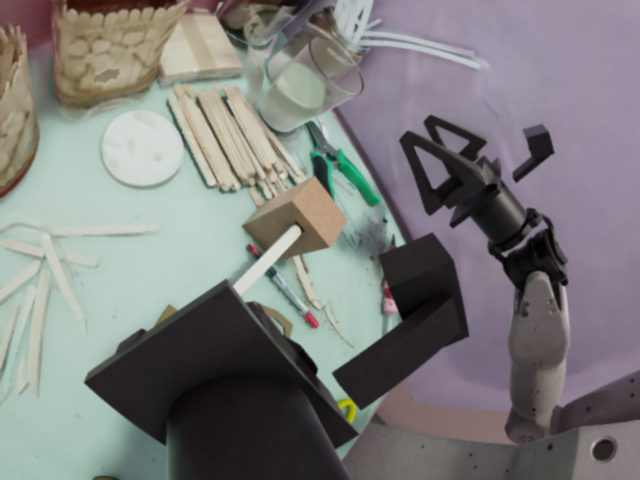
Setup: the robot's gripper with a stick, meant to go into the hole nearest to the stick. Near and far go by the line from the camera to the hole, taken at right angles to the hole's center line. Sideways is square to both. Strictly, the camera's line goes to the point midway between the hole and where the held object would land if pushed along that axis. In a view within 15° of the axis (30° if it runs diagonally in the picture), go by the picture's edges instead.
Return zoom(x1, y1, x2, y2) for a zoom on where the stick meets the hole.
zoom(230, 180, 330, 280)
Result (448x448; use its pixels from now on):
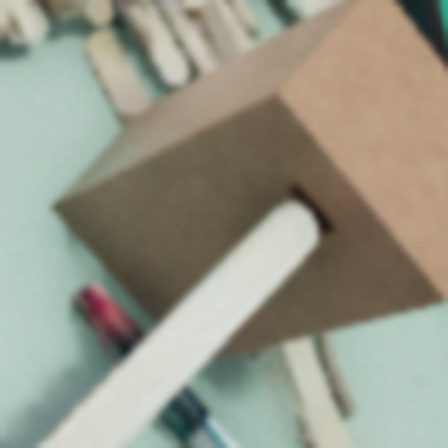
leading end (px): x=308, y=213
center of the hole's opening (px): x=311, y=209
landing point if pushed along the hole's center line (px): x=311, y=210
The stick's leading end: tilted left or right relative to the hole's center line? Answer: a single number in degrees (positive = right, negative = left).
5.6
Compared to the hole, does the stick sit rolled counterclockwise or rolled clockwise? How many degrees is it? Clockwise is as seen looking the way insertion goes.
Hard to tell from this view: probably between 18.0° clockwise and 15.0° counterclockwise. A closer look or another angle would help.
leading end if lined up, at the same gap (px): x=309, y=213
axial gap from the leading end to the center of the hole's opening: 1 mm
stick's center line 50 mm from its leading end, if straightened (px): x=162, y=407
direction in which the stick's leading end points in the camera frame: [0.52, -0.60, 0.61]
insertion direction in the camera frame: [0.45, -0.66, 0.60]
